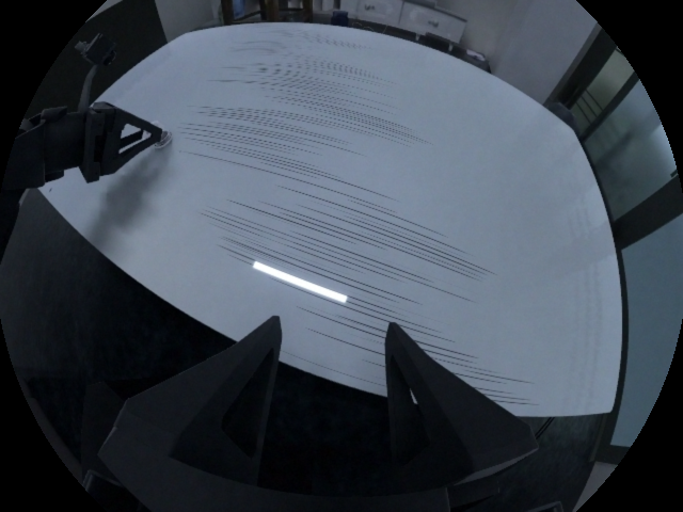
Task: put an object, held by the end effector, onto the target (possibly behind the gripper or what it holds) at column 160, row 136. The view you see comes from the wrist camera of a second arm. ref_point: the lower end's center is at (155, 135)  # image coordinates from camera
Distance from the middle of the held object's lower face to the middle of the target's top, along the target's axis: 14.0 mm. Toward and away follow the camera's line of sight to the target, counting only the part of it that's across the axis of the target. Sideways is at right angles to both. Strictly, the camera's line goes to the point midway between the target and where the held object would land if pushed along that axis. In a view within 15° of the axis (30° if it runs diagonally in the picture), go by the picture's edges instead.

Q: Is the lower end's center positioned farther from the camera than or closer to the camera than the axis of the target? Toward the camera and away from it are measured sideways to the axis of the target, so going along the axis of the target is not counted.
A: closer
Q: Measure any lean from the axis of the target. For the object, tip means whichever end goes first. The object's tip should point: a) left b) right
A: a
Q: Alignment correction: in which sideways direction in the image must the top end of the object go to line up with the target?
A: Right
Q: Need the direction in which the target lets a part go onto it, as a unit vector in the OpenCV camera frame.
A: [-0.07, 0.35, 0.93]
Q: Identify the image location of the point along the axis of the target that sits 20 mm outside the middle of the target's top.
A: (154, 125)
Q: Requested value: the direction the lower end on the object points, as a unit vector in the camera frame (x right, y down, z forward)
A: [0.08, 0.08, 0.99]
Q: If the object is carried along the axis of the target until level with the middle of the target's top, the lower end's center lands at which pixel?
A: (160, 142)
